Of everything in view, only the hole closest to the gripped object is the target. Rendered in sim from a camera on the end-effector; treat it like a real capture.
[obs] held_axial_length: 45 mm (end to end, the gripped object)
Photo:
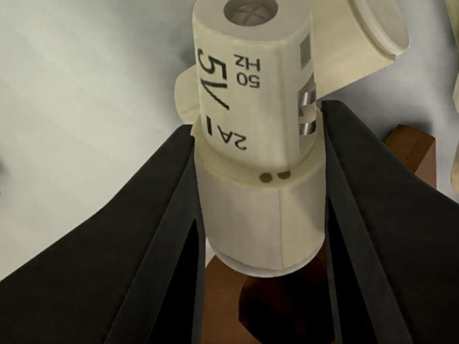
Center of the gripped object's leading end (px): (265, 229)
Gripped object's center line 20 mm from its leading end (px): (259, 145)
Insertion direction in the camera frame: [0.26, 0.68, 0.68]
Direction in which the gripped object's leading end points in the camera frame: [0.14, 0.72, 0.68]
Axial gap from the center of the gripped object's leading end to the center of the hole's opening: 35.0 mm
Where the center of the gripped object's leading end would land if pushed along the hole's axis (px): (294, 333)

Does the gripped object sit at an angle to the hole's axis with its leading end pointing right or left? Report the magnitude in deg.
7° left

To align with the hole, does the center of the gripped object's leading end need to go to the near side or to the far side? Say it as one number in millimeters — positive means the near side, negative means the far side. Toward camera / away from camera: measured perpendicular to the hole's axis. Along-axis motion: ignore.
-6.1

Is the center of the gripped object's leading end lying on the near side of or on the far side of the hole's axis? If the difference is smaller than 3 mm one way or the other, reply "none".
Near side
